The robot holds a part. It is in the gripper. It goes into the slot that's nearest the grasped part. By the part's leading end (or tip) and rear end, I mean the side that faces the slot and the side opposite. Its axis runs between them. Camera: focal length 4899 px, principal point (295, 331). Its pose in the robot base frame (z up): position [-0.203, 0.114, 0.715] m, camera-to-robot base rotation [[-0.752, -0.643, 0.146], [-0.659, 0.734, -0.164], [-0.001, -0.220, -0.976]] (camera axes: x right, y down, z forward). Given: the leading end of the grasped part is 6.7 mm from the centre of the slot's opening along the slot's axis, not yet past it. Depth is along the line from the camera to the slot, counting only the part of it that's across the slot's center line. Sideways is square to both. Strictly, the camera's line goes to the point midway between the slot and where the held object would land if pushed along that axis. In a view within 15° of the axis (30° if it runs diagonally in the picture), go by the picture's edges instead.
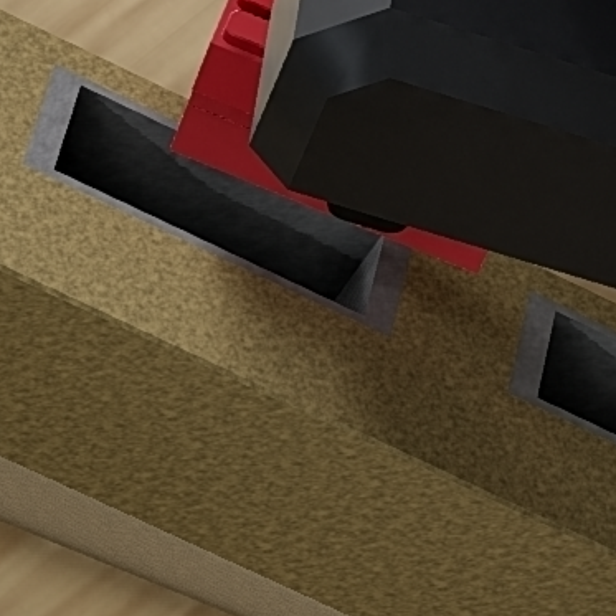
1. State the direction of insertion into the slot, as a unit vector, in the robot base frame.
[0.05, 0.58, -0.81]
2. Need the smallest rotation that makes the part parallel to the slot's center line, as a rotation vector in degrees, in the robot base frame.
[1, -8, -5]
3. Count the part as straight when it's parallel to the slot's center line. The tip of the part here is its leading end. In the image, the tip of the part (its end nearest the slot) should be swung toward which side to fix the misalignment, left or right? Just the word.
left
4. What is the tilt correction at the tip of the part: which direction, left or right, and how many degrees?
Left, 9°
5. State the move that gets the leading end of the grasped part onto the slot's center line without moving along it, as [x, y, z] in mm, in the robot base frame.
[9.5, 9.9, 7.7]
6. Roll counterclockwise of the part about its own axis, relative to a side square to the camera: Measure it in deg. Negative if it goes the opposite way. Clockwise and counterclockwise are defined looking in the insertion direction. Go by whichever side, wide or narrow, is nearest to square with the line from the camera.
+2
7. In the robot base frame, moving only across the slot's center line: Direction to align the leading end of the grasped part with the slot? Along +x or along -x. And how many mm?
+x, 9.5 mm
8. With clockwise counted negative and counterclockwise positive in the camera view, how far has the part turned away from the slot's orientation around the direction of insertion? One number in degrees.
-5°
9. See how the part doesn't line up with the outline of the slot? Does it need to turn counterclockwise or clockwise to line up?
counterclockwise
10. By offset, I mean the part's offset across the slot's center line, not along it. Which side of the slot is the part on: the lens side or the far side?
the far side
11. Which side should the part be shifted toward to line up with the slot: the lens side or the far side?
the lens side
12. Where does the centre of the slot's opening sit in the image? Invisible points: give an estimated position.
(222, 200)
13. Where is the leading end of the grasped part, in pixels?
(336, 178)
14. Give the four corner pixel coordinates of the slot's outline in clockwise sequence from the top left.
(80, 85), (385, 230), (364, 316), (53, 169)
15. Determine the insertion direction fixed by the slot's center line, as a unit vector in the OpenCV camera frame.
[-0.42, 0.57, 0.70]
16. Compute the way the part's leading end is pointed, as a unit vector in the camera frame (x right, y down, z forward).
[-0.29, 0.67, 0.69]
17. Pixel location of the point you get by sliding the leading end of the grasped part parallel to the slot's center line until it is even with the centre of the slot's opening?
(316, 205)
